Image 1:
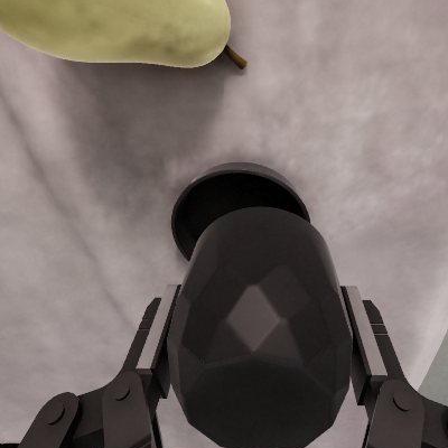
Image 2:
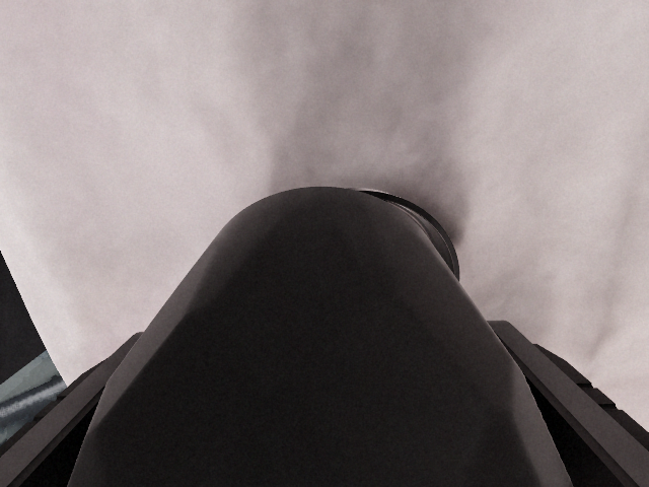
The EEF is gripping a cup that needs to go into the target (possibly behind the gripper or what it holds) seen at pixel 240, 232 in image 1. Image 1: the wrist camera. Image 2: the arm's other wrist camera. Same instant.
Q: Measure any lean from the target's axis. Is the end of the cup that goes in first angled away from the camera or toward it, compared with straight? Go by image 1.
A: away
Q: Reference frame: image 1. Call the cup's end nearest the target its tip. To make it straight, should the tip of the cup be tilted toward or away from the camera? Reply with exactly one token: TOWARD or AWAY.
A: TOWARD
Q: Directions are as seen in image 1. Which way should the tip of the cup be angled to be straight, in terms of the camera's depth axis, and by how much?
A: Toward the camera, 5.6°
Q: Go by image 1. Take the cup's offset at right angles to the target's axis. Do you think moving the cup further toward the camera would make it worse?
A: No
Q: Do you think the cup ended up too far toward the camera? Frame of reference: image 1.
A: No
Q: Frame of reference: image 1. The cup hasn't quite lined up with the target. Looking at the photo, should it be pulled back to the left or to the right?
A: It should be pulled back to the left.
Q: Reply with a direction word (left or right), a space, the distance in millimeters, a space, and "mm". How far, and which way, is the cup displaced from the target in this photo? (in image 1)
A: right 14 mm
